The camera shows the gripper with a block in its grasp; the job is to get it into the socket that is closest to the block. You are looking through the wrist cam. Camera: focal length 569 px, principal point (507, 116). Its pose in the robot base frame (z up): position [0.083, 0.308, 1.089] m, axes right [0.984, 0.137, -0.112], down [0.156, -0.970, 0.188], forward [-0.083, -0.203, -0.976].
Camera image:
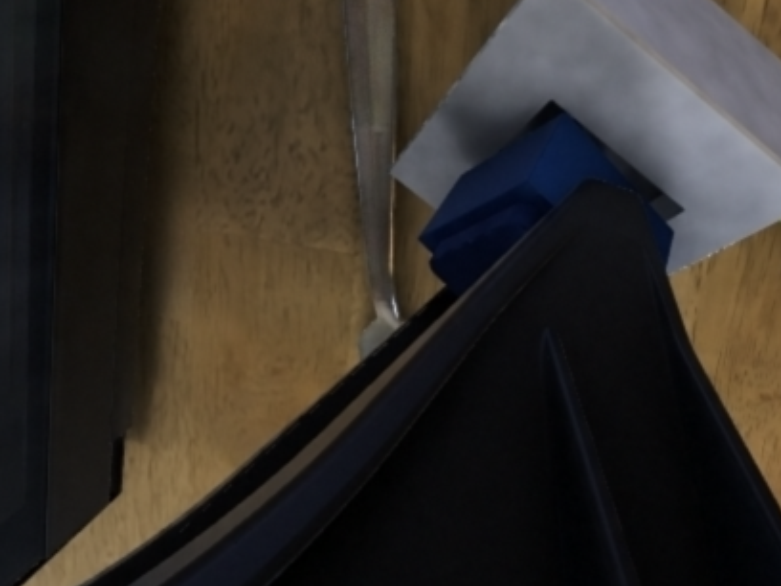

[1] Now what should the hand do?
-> Twist the block 10° counterclockwise, as seen from its rear end. Shift the block 0.6 mm right. Then push it straight in.
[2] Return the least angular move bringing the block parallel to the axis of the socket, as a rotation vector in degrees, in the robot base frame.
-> [0, 0, 0]
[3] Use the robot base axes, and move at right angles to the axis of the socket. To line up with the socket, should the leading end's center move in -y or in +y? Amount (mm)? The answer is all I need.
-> 0.0 mm
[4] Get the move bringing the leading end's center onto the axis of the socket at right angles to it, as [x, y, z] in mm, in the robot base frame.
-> [0.6, 0.0, 0.2]
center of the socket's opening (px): (567, 194)
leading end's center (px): (561, 201)
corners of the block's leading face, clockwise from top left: (460, 174), (565, 110), (675, 231), (557, 273)
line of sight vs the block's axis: 47°
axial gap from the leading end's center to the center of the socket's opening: 2.3 mm
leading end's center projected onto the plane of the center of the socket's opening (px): (564, 194)
